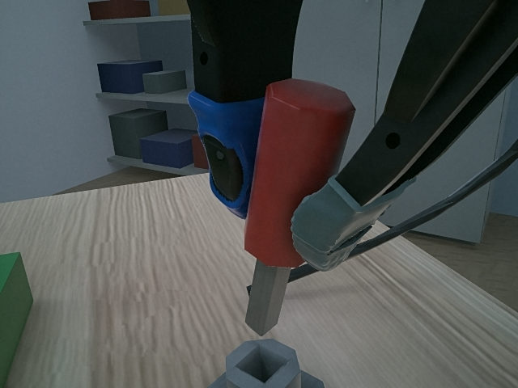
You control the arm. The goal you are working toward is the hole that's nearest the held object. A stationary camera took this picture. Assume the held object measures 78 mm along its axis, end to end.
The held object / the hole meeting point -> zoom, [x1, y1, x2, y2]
[180, 208, 360, 388]
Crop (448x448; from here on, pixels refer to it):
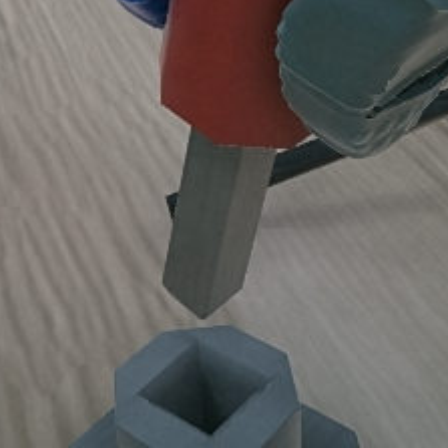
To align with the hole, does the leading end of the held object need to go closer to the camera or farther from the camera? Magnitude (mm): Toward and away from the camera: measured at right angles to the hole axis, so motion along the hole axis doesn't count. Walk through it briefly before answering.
Lower end at (199, 295), hole at (204, 387)
Gap along the axis ≈ 14.8 mm
Pushed straight in, it lands at (204, 386)
Its miss has a component of 1.4 px farther from the camera
Scale that way ≈ 5.49 px/mm
Offset = 1.4 / 5.49 = 0.3 mm
Answer: closer, 0.3 mm
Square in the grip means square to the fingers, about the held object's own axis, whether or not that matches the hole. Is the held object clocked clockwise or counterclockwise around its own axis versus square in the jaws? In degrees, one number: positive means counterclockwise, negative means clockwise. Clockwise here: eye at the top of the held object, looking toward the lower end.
-1
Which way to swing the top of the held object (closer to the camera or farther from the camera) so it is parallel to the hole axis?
farther
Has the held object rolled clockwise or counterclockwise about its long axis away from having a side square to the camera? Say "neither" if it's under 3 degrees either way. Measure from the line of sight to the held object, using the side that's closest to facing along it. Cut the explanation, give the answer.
clockwise
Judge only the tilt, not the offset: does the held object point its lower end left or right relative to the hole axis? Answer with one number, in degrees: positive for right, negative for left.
-10
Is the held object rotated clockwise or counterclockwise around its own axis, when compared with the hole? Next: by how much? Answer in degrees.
clockwise, 2 degrees
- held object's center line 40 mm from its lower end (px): (253, 51)
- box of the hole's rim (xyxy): [141, 343, 268, 436]
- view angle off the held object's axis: 40 degrees
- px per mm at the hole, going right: 7.5
